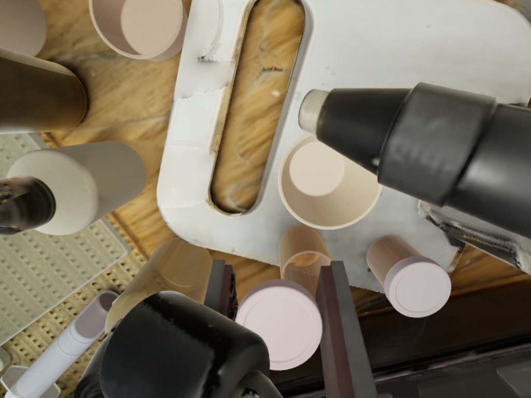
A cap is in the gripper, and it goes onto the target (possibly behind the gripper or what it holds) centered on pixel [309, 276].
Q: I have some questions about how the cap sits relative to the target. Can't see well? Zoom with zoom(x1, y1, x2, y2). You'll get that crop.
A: zoom(160, 168, 390, 398)
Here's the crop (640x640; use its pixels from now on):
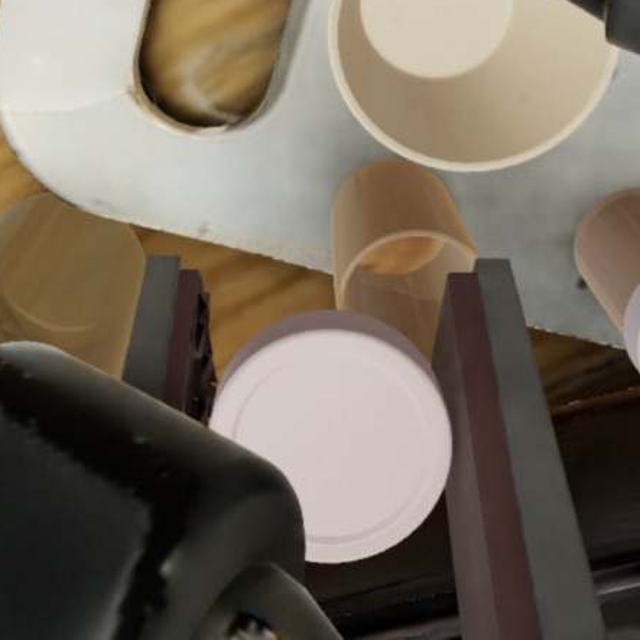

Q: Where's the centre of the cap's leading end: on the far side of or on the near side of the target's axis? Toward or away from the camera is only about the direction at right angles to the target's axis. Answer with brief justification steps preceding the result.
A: Leading end at [328, 421], target at [414, 302]
Gap along the axis ≈ 29.6 mm
Pushed straight on, it lands at [318, 284]
Its miss has a component of 34.8 px to the near side
Scale that way ≈ 6.7 px/mm
Offset = 34.8 / 6.7 = 5.2 mm
=> Near side

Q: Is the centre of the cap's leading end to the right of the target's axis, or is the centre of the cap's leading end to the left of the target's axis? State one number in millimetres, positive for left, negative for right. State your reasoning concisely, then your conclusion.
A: Leading end at [328, 421], target at [414, 302]
Gap along the axis ≈ 29.6 mm
Pushed straight on, it lands at [318, 284]
Its miss has a component of 91.5 px left
Scale that way ≈ 7.39 px/mm
Offset = 91.5 / 7.39 = 12.4 mm
=> 12.4

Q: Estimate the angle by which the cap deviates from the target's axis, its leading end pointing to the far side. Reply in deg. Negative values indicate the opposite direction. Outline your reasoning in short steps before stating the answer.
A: Leading end at [328, 421]
10 mm back along its center line: [330, 473]
If it were straight, that would be at [333, 490]
The difference has a component of 16.6 px to the near side
At about 9.53 px/mm, that's 16.6 / 9.53 = 1.7 mm
Its back end leans asin(1.7 / 10) = 10° that way, so its leading end points to the far side
=> 10

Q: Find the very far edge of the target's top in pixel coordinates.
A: [426, 371]

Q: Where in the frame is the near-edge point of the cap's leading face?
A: [307, 309]

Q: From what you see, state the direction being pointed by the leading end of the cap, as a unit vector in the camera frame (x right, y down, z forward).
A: [0.02, -0.08, 1.00]

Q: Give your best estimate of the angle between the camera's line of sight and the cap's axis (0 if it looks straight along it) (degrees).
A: 26

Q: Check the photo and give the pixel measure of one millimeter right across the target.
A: 7.4

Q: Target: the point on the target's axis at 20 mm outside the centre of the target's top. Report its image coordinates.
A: [440, 389]
